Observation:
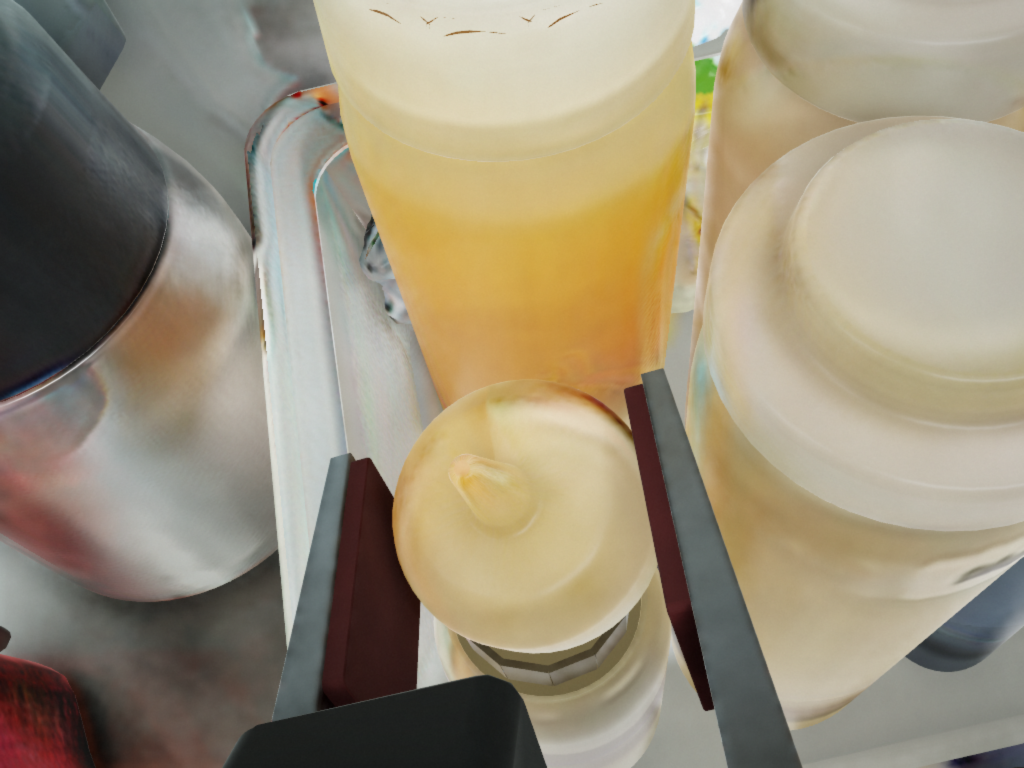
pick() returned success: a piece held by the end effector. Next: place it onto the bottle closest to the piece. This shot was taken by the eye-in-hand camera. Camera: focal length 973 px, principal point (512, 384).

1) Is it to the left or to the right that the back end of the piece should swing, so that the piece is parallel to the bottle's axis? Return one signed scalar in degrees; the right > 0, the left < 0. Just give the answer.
10.9

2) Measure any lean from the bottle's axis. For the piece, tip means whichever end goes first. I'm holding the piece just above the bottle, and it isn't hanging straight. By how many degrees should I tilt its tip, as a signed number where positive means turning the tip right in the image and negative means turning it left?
-10.9°

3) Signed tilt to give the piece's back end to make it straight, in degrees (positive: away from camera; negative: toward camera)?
+7.0°

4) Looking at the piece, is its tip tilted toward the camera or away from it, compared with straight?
away

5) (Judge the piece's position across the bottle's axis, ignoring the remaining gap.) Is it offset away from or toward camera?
Toward

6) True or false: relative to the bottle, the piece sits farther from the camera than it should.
False

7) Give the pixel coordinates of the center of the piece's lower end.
(538, 521)

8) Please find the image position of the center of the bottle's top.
(539, 578)

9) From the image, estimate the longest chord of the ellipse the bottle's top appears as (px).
183

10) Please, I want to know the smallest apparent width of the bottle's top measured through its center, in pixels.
173

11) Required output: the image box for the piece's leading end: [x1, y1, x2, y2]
[418, 400, 665, 653]

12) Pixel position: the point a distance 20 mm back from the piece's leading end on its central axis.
(506, 499)

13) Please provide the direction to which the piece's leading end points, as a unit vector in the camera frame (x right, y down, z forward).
[0.26, 0.30, 0.92]

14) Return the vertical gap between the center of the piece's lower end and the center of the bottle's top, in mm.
35

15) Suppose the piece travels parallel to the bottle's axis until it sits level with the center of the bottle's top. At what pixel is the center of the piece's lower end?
(554, 581)

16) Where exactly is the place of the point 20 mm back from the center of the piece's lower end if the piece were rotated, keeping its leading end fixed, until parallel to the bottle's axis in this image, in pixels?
(526, 476)
